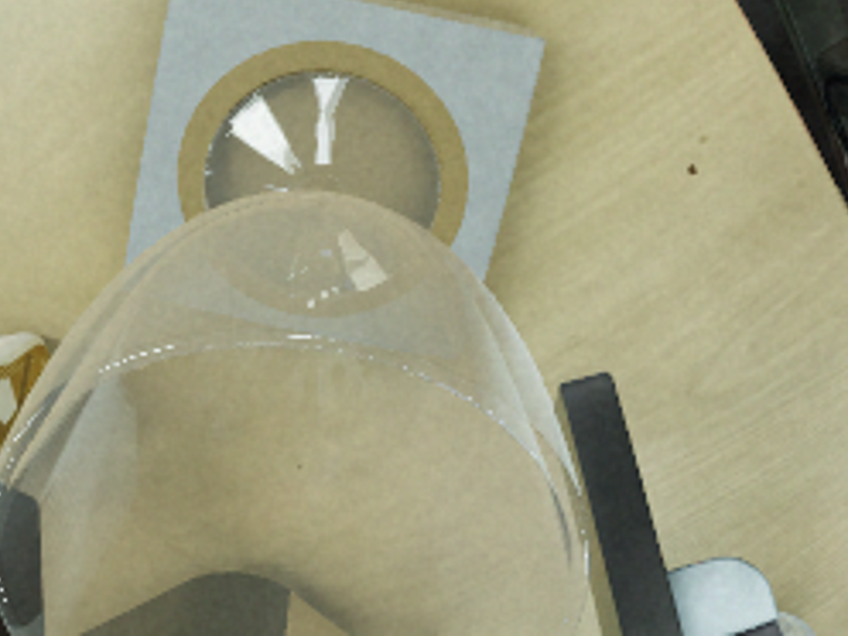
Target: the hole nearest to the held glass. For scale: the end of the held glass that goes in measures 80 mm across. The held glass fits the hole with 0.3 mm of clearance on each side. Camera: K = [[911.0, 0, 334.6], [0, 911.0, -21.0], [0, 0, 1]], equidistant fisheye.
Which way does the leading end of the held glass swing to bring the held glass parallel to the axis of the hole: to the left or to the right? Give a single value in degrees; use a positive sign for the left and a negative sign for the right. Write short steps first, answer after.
Leading end at [321, 189]
50 mm back along its center line: [316, 234]
If it were straight, that would be at [312, 242]
The difference has a component of 2.7 px to the right
At about 3.55 px/mm, that's 2.7 / 3.55 = 0.8 mm
Its tail end leans asin(0.8 / 50) = 1° that way, so its leading end points to the left
=> -1
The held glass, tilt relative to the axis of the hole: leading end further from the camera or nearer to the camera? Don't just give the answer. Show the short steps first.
Leading end at [321, 189]
50 mm back along its center line: [316, 234]
If it were straight, that would be at [312, 242]
The difference has a component of 8.7 px nearer to the camera
At about 3.27 px/mm, that's 8.7 / 3.27 = 2.7 mm
Its tail end leans asin(2.7 / 50) = 3° that way, so its leading end points further from the camera
=> Further
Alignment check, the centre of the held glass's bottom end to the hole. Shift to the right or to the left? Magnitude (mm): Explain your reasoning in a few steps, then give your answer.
Leading end at [321, 189], hole at [321, 185]
Gap along the axis ≈ 4.8 mm
Pushed straight in, it lands at [322, 184]
Its miss has a component of 0.4 px to the right
Scale that way ≈ 2.94 px/mm
Offset = 0.4 / 2.94 = 0.1 mm
=> Left, 0.1 mm
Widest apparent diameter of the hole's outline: 236 px
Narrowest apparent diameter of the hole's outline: 222 px
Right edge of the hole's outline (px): [438, 204]
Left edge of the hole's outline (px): [205, 164]
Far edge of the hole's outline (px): [303, 291]
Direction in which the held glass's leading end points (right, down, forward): [0.01, -0.03, 1.00]
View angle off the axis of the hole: 18 degrees
